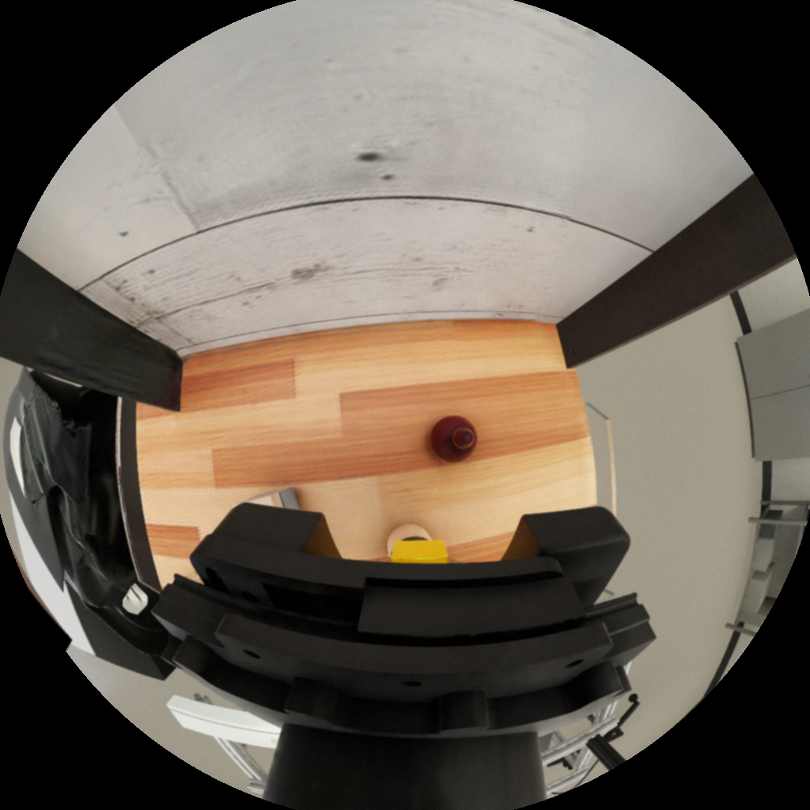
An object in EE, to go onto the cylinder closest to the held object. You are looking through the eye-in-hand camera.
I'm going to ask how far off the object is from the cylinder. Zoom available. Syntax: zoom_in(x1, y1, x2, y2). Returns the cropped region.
zoom_in(340, 490, 460, 610)
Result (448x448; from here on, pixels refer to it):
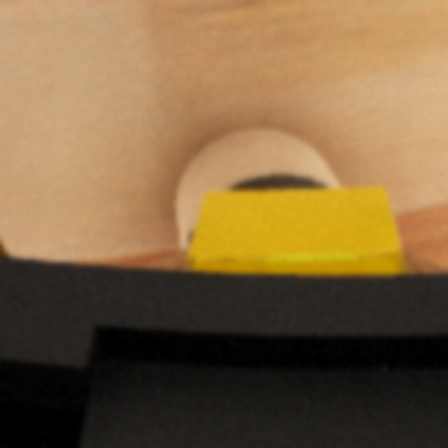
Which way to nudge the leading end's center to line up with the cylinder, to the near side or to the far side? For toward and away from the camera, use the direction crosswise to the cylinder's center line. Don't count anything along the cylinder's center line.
near side
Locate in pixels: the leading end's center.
(297, 272)
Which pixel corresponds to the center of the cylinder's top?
(276, 256)
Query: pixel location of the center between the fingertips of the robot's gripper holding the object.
(291, 274)
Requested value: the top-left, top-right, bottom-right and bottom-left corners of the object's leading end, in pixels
(203, 190), (386, 185), (387, 348), (210, 352)
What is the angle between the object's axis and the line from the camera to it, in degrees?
23°
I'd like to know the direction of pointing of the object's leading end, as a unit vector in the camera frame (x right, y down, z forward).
[0.05, 0.15, 0.99]
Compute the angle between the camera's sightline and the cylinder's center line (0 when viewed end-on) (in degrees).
23°
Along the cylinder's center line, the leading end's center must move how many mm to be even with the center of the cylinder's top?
7.2 mm
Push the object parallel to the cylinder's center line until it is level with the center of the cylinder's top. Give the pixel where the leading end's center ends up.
(290, 256)
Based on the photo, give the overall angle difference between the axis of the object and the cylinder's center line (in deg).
9°
